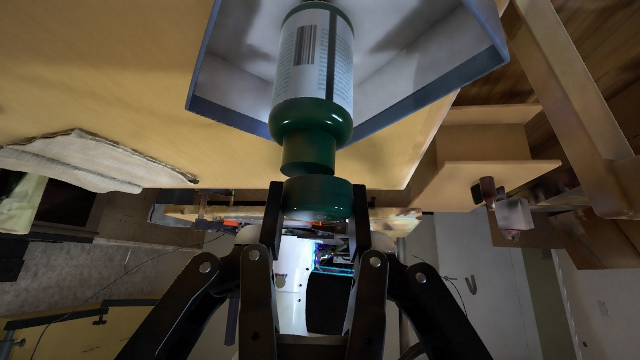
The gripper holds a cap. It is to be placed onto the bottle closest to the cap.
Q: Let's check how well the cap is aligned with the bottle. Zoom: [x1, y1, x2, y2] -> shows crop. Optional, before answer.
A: [250, 90, 400, 240]
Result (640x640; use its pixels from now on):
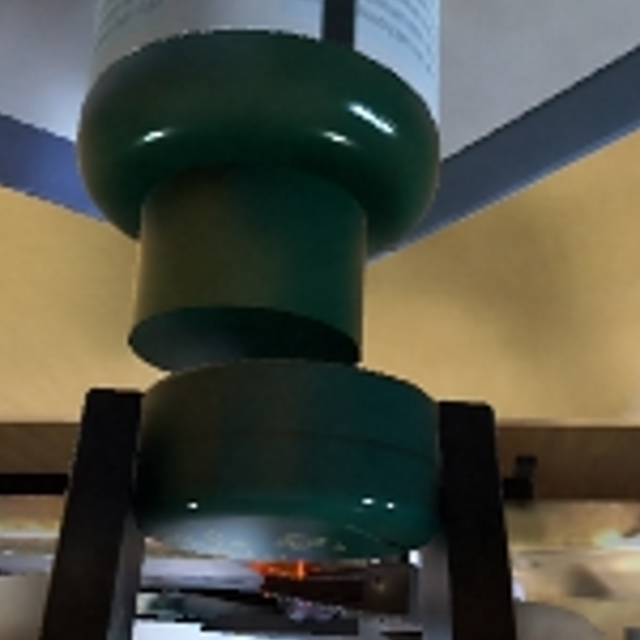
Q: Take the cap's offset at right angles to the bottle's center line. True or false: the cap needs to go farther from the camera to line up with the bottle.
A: False
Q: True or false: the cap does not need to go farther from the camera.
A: True
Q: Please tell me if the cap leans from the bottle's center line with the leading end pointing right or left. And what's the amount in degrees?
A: left, 1.1°
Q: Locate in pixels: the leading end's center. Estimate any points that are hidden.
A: (290, 406)
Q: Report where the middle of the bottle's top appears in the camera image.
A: (245, 351)
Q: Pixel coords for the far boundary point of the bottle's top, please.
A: (244, 388)
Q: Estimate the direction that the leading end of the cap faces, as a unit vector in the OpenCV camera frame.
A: [0.03, -0.95, 0.31]
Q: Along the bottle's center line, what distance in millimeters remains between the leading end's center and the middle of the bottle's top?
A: 6.4 mm
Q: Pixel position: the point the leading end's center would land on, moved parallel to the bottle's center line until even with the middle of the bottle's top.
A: (293, 361)
